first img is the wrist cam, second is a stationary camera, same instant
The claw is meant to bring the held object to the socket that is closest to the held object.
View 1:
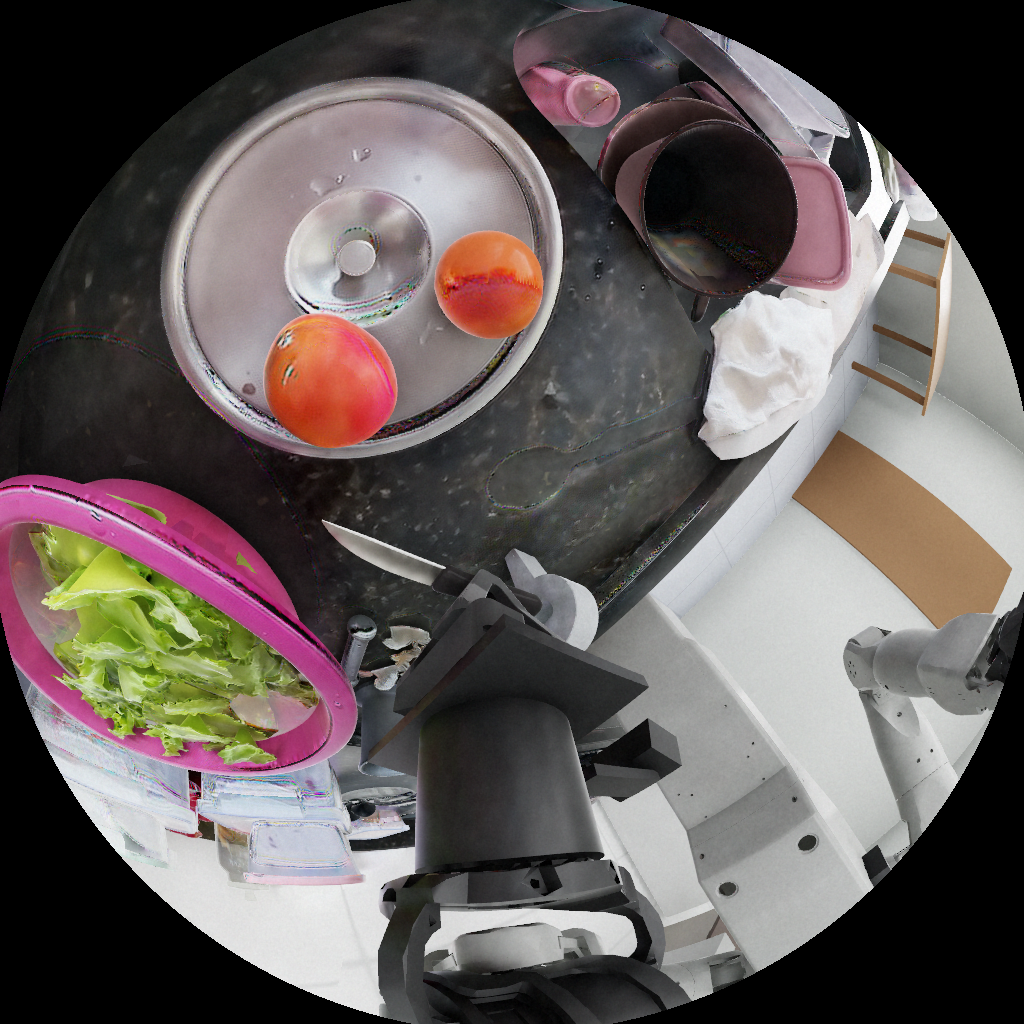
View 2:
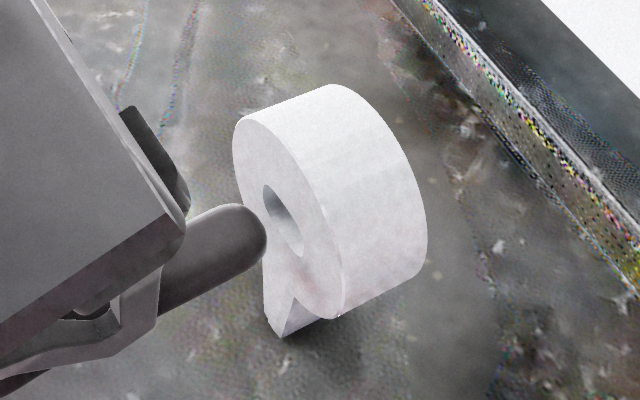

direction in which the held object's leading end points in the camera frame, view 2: [0.83, -0.44, 0.34]
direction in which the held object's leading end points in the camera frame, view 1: [0.74, 0.39, 0.54]
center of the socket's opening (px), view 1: [540, 615]
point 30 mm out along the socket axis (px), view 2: [179, 266]
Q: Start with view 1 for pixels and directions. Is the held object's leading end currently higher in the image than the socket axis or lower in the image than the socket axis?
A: higher
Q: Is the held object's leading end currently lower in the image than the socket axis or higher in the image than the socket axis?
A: higher
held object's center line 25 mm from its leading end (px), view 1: [508, 600]
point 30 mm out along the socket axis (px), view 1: [508, 606]
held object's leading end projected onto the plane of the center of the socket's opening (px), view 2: [277, 215]
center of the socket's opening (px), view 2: [282, 220]
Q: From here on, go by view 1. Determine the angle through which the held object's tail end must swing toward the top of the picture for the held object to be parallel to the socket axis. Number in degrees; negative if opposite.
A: -1
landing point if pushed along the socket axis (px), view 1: [542, 611]
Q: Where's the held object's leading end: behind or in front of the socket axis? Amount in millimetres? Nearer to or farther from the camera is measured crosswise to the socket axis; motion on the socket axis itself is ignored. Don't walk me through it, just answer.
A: in front, 0.6 mm
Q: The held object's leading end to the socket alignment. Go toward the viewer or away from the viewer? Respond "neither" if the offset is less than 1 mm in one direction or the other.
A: neither
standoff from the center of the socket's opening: 5.4 mm
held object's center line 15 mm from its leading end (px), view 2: [210, 249]
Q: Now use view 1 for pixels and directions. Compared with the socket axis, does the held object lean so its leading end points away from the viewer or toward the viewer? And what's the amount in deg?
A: toward, 4°
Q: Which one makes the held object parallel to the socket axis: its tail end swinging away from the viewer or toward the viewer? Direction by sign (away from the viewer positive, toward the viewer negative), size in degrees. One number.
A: -4
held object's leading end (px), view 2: [260, 223]
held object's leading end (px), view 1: [537, 610]
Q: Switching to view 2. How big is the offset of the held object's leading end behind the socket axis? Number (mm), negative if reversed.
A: 2.3
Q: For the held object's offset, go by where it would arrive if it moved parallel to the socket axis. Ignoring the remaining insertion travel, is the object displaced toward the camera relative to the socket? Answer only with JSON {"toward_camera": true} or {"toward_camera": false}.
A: {"toward_camera": false}
